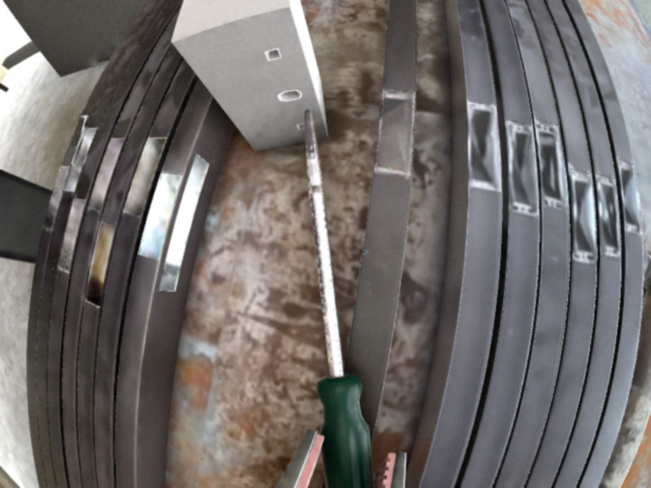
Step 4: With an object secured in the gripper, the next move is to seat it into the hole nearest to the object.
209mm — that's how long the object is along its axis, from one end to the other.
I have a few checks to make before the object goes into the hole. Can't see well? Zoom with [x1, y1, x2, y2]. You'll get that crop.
[230, 60, 330, 160]
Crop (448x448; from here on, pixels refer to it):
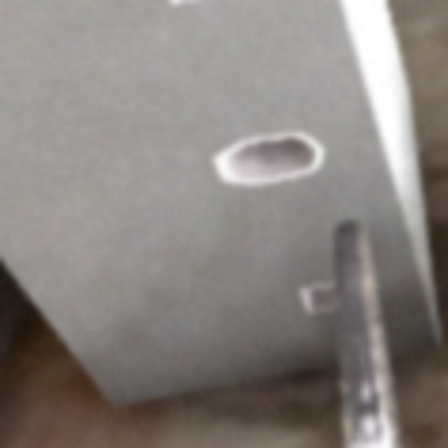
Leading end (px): (349, 222)
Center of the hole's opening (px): (270, 159)

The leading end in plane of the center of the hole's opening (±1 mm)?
No
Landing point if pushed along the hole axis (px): (343, 164)

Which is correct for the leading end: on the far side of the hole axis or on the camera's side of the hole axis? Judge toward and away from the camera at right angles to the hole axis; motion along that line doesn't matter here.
Far side

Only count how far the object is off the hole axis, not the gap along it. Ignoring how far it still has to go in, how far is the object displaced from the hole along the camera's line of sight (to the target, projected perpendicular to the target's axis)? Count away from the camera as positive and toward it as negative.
+2.2 mm

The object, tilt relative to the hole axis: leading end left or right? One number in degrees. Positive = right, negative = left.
-1

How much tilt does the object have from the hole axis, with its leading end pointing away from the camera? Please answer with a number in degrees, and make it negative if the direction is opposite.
2

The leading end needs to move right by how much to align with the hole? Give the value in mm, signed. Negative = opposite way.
-8.3

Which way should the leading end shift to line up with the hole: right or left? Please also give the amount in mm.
8.3 mm left
